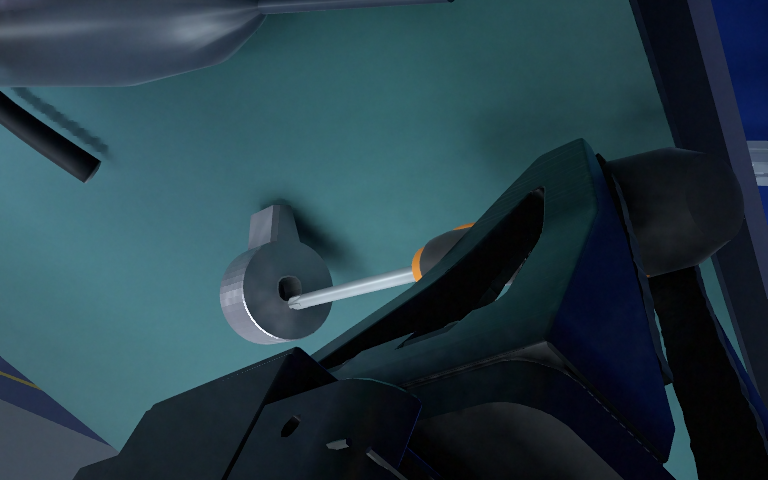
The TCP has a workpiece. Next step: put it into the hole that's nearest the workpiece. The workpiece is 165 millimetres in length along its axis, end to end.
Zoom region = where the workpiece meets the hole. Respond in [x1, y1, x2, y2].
[250, 250, 350, 350]
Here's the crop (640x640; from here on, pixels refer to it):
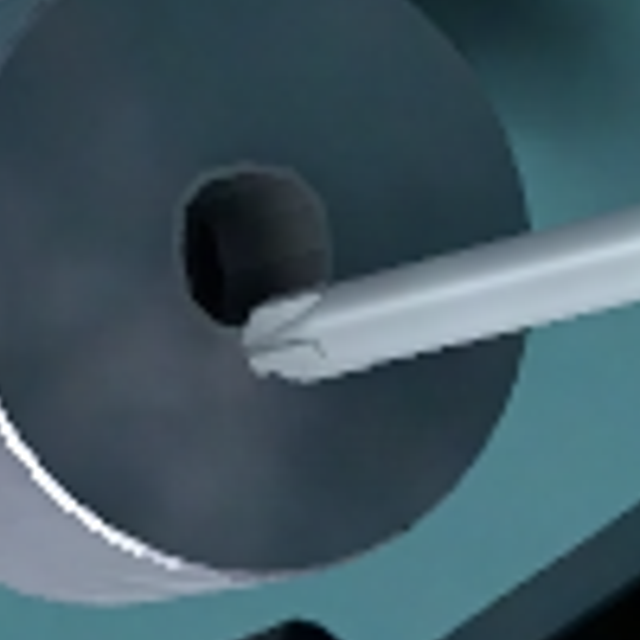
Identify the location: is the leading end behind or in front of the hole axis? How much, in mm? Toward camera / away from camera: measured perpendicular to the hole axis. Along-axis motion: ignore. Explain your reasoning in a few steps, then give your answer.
Leading end at (253, 348), hole at (253, 251)
Gap along the axis ≈ 0.5 mm
Pushed straight in, it lands at (249, 349)
Its miss has a component of 28.0 px toward the viewer
Scale that way ≈ 17.64 px/mm
Offset = 28.0 / 17.64 = 1.6 mm
So: In front, 1.6 mm
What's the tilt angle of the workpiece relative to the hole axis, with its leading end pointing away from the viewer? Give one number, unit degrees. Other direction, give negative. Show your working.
If it were straight, the workpiece would be seen about 27° from end-on
It's seen about 26° from end-on
Its back end leans 27 - 26 = 1° toward the viewer, so its leading end points away from the viewer
So: +1
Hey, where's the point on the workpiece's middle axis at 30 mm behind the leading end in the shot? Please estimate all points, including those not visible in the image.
(537, 277)
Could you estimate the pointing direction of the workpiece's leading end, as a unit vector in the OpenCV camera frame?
[-0.53, 0.17, 0.83]
